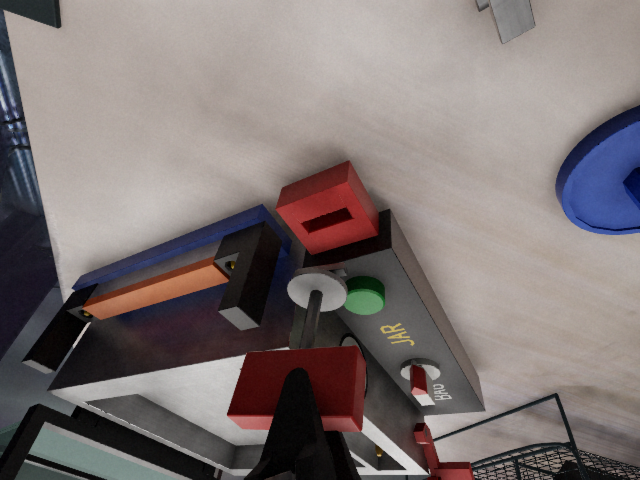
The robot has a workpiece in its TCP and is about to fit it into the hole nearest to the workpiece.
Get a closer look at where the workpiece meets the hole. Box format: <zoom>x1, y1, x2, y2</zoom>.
<zoom>220, 130, 510, 420</zoom>
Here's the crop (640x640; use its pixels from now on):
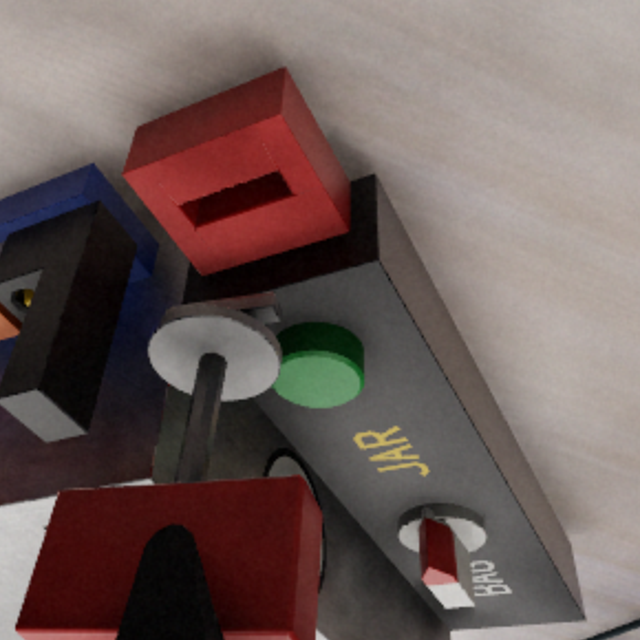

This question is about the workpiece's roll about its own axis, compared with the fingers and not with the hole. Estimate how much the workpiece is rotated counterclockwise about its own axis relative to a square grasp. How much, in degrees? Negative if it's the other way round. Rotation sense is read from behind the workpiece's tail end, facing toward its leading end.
-9

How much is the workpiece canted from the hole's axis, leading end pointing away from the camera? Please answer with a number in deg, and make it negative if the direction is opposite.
1

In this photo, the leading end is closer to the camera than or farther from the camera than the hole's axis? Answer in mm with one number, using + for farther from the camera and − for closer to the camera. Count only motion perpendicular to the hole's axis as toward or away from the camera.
-2.4

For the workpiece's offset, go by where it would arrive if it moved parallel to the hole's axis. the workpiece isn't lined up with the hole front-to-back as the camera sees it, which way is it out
forward, toward the camera

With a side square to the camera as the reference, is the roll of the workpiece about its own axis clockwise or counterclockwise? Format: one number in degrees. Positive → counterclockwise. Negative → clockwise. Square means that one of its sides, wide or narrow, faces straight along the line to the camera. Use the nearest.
27

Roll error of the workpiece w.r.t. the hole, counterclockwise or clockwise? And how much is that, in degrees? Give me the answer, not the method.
clockwise, 9°

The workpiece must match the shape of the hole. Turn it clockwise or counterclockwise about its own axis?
counterclockwise
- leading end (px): (224, 303)
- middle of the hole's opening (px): (234, 200)
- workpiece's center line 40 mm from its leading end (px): (190, 477)
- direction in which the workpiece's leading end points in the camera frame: [0.15, -0.68, 0.72]
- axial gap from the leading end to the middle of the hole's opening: 34.3 mm
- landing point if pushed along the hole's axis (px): (240, 193)
